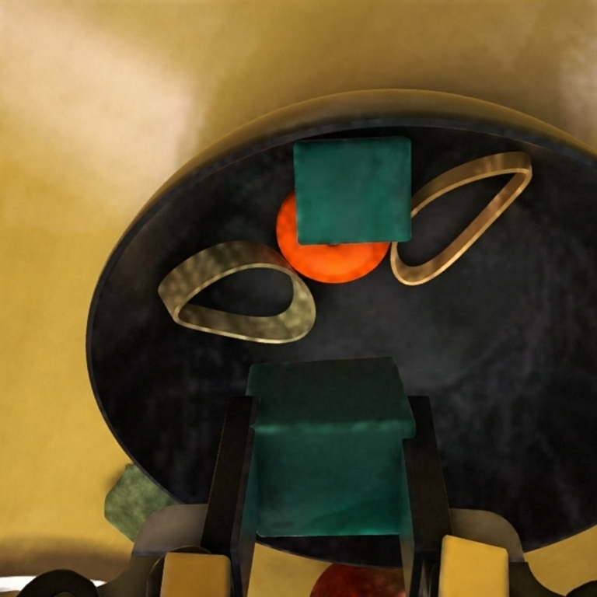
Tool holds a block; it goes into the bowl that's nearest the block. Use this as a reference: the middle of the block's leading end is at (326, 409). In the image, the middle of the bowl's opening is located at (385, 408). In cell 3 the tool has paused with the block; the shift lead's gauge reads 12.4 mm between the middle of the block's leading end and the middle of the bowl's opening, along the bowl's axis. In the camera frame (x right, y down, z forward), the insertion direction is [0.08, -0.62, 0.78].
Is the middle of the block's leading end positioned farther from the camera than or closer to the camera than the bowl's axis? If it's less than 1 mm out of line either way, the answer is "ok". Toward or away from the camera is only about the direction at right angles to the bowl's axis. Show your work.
Leading end at (326, 409), bowl at (385, 408)
Gap along the axis ≈ 12.4 mm
Pushed straight in, it lands at (328, 374)
Its miss has a component of 32.2 px closer to the camera
Scale that way ≈ 2.52 px/mm
Offset = 32.2 / 2.52 = 12.8 mm
Answer: closer

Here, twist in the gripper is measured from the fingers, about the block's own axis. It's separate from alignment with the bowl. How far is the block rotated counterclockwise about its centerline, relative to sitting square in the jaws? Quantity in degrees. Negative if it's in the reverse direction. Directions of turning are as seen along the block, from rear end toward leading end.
5

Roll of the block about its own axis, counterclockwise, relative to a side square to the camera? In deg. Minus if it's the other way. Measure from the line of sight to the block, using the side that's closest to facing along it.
10

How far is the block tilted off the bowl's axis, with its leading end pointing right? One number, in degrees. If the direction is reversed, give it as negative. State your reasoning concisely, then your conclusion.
Leading end at (326, 409)
20 mm back along its center line: (321, 460)
If it were straight, that would be at (321, 474)
The difference has a component of 0.3 px right
At about 4.38 px/mm, that's 0.3 / 4.38 = 0.1 mm
Its rear end leans asin(0.1 / 20) = 0° that way
Answer: 0

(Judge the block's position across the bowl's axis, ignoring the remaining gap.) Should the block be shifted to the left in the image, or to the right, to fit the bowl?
It should be shifted to the right.

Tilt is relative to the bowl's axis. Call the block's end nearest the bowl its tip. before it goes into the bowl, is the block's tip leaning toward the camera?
no

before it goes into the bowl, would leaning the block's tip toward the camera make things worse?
no

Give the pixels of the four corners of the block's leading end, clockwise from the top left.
(247, 362), (395, 353), (401, 453), (264, 458)

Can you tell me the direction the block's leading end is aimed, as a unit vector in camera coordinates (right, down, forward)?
[0.09, -0.42, 0.90]

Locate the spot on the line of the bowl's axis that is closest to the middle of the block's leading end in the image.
(387, 443)
